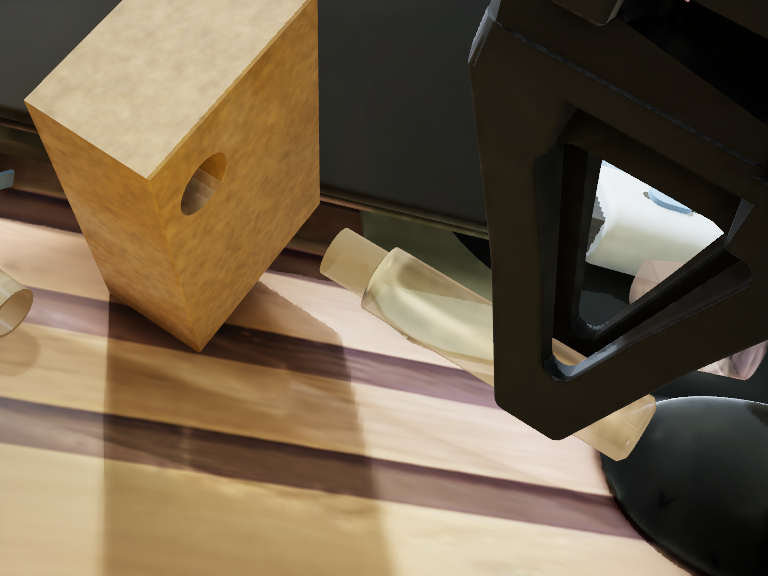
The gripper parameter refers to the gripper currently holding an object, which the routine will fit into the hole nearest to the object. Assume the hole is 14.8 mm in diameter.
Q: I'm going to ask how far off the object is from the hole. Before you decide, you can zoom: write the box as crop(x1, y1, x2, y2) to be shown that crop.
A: crop(160, 10, 580, 430)
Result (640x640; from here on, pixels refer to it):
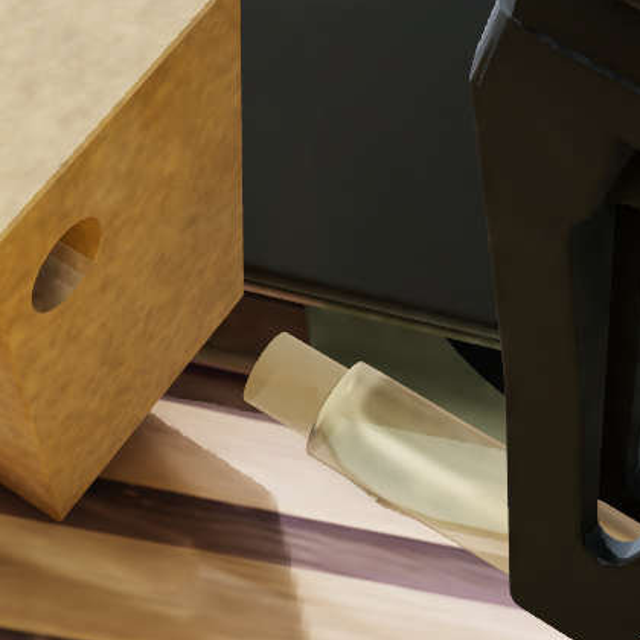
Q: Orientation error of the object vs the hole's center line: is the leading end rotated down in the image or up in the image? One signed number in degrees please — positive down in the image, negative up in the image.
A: +1
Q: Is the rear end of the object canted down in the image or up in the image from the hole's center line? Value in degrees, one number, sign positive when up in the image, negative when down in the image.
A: +1
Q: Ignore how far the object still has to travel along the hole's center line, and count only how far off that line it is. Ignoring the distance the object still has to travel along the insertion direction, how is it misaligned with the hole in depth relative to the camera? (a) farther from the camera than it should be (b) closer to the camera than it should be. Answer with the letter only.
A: a
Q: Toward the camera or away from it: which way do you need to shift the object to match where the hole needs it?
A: Toward
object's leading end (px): (265, 366)
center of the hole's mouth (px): (66, 265)
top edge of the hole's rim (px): (96, 218)
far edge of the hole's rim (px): (84, 276)
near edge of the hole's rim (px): (48, 254)
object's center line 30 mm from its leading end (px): (461, 484)
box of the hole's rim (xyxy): [31, 217, 100, 313]
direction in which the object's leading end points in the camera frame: [-0.84, -0.50, 0.20]
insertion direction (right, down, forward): [-0.83, -0.52, 0.19]
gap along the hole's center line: 29.8 mm
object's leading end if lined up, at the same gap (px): (250, 382)
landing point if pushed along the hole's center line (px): (83, 251)
